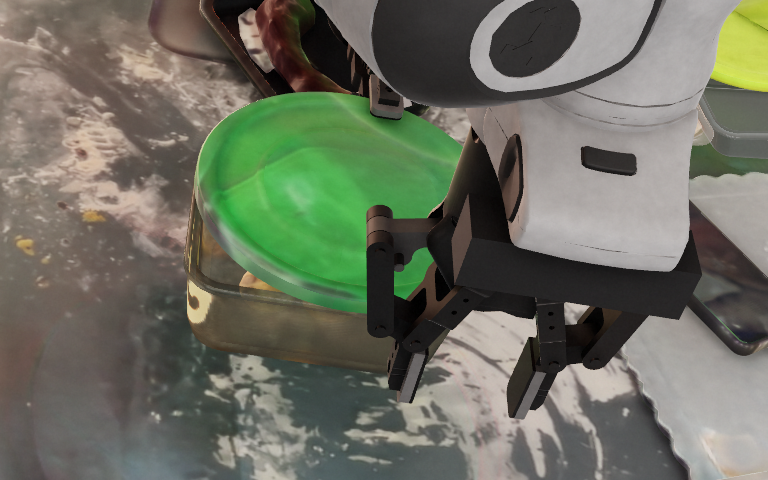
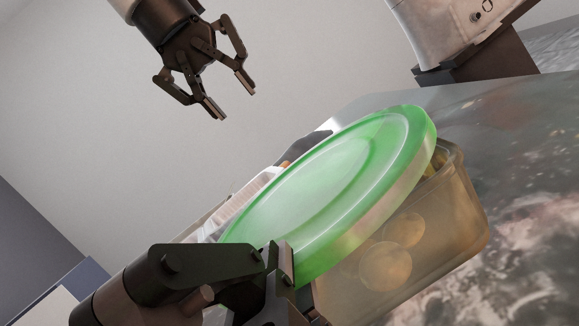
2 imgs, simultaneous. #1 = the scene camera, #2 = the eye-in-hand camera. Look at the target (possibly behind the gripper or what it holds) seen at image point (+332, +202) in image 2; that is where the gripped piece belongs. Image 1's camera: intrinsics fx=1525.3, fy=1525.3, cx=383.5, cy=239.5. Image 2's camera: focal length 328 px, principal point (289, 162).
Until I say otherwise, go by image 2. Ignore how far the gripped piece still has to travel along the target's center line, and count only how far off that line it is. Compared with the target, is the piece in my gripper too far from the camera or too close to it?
It's too close to the camera.
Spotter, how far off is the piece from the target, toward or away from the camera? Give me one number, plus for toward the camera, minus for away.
+11 mm
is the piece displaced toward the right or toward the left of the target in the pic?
toward the left
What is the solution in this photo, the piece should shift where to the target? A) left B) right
B
